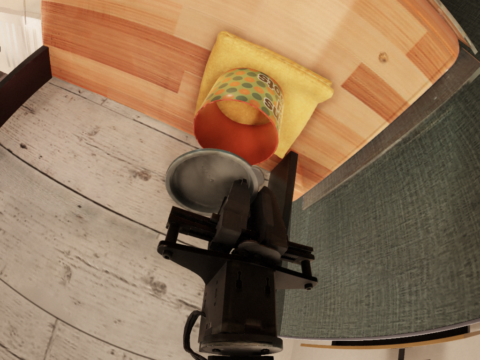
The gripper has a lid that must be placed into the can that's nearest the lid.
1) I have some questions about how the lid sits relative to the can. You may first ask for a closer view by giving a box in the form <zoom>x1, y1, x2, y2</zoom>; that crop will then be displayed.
<zoom>120, 70, 280, 230</zoom>
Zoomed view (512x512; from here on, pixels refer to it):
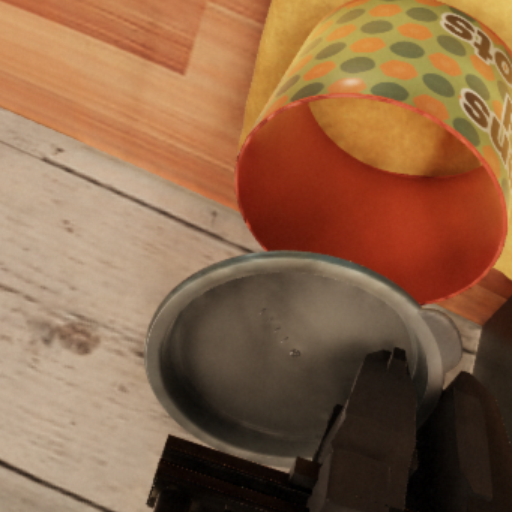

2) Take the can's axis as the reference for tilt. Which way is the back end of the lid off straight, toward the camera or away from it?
Toward the camera, by 11.7°.

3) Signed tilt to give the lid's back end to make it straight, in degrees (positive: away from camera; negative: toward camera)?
+11.7°

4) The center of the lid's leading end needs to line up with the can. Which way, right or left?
Right

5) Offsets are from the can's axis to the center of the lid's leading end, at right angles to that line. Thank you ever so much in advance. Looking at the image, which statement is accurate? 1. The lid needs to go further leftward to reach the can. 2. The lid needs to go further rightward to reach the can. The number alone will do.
2

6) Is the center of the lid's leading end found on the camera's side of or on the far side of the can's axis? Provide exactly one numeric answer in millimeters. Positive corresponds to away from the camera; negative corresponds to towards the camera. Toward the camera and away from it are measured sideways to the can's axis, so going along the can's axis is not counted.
21.6
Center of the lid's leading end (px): (294, 356)
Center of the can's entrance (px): (366, 212)
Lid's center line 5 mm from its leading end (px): (293, 372)
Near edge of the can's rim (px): (407, 108)
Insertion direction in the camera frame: [0.22, -0.77, 0.60]
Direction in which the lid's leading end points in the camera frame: [-0.02, -0.70, 0.72]
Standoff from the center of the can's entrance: 28.7 mm
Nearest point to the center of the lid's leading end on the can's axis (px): (333, 305)
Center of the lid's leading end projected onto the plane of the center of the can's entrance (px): (328, 266)
